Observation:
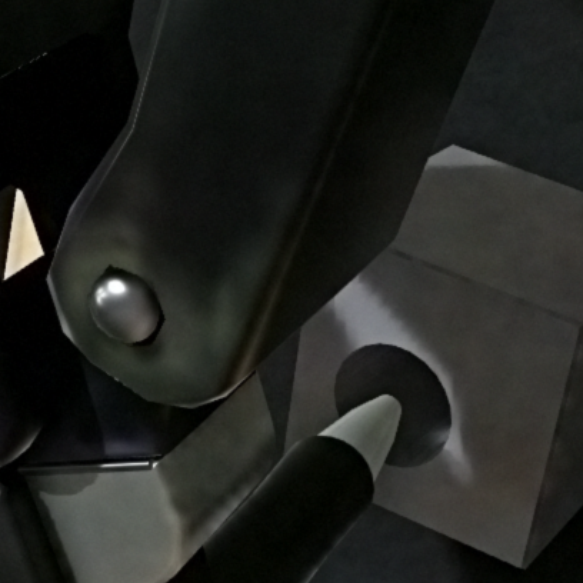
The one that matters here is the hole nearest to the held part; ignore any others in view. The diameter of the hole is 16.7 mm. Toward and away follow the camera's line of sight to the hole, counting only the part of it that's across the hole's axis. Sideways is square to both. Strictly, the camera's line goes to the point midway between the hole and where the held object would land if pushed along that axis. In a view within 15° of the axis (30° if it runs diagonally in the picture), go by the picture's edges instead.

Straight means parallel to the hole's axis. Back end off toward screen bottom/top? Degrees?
Toward screen bottom, 7°
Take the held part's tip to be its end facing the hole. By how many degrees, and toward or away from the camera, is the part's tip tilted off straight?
2 degrees, away from the camera.
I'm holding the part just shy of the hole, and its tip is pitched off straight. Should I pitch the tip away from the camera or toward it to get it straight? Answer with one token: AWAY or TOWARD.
TOWARD
